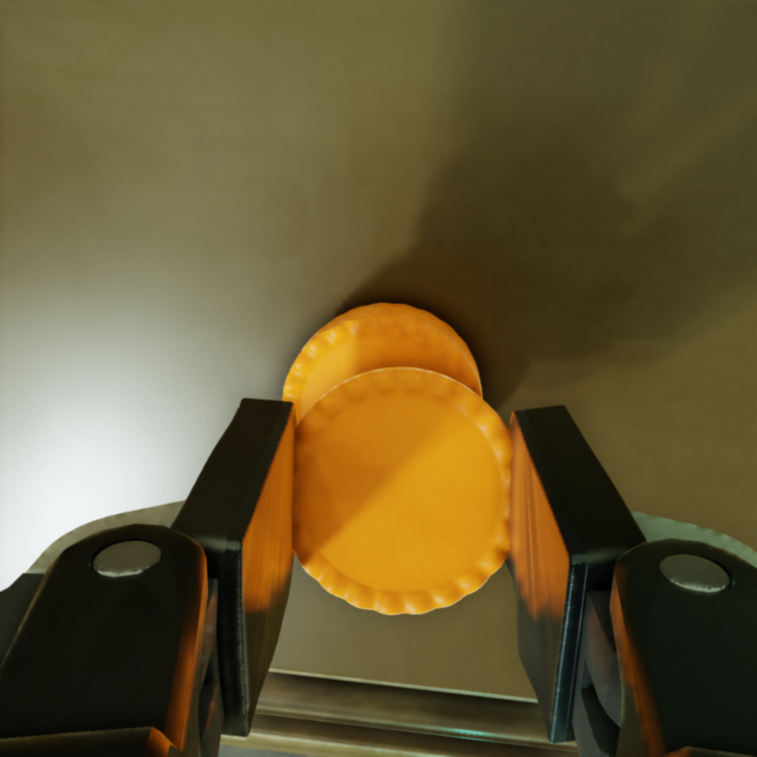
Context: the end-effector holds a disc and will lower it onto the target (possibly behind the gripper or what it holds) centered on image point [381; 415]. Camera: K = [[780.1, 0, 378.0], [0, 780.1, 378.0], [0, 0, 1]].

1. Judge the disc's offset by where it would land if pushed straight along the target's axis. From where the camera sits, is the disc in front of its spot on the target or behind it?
behind
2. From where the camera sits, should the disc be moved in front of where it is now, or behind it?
in front
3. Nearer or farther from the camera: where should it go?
nearer
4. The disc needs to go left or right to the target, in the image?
Left
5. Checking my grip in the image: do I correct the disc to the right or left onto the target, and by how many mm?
Left, 5 mm
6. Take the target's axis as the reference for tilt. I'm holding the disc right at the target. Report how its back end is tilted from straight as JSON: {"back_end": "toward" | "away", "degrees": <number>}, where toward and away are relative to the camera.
{"back_end": "toward", "degrees": 14.8}
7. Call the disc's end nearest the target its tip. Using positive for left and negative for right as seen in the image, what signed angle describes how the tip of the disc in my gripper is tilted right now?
1.6°
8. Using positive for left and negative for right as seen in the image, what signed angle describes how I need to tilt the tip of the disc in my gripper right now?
-1.6°
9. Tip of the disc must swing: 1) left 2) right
2
